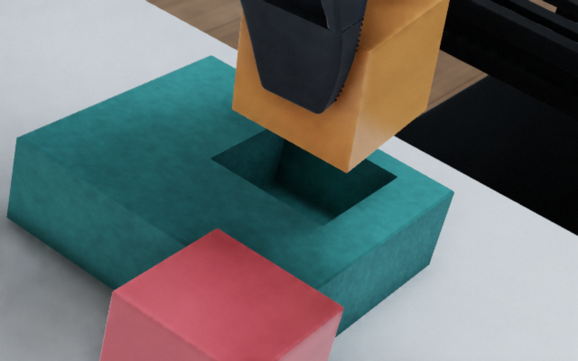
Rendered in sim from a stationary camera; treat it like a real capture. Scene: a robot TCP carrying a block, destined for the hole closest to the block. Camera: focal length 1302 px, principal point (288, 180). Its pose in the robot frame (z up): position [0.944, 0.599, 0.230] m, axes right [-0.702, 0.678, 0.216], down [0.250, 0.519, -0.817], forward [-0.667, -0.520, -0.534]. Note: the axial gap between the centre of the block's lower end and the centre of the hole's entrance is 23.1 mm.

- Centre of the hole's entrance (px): (305, 167)
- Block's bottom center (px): (330, 110)
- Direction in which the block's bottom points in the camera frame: [-0.11, 0.76, 0.64]
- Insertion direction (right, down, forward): [-0.22, 0.82, 0.53]
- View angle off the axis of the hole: 58°
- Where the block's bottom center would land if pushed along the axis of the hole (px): (311, 176)

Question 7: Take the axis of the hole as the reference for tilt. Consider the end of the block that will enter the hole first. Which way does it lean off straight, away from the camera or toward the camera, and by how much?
Away from the camera, 8°

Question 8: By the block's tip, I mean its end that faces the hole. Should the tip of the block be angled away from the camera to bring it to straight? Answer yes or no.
no

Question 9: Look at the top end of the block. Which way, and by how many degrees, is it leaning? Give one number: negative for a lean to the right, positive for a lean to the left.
+5°

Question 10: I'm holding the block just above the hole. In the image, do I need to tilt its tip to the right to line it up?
No

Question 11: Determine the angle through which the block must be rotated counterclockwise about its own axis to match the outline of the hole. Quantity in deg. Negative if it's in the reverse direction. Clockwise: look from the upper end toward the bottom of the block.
0

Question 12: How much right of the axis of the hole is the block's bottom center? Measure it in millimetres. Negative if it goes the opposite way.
+2.4

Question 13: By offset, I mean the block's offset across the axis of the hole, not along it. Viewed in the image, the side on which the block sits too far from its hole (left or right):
Right

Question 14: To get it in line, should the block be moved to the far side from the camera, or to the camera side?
To the far side from the camera, 4.0 mm.

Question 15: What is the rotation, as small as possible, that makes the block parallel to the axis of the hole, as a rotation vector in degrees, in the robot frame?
[1, -9, 0]

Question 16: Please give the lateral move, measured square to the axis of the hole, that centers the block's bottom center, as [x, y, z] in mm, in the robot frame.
[-1.8, -4.3, 0.0]

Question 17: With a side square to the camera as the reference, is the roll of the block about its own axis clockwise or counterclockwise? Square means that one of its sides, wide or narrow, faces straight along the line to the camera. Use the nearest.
Clockwise

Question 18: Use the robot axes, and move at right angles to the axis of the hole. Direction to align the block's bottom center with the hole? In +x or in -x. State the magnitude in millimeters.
-x, 1.8 mm
